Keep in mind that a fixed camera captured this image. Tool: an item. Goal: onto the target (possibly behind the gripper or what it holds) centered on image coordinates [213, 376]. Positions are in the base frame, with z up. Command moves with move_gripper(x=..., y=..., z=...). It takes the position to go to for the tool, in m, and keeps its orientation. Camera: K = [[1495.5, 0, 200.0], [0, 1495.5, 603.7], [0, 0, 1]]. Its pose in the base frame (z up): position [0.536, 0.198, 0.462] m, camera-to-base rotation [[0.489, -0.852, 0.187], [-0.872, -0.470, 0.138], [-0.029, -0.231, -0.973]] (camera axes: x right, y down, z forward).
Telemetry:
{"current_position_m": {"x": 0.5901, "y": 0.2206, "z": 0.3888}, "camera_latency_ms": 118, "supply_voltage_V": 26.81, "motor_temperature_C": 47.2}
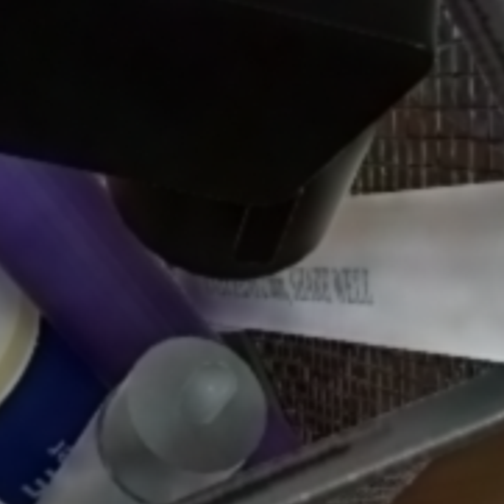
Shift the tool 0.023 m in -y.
move_gripper(x=0.5901, y=0.1976, z=0.3888)

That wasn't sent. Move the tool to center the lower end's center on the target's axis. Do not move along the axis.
move_gripper(x=0.5841, y=0.2188, z=0.3888)
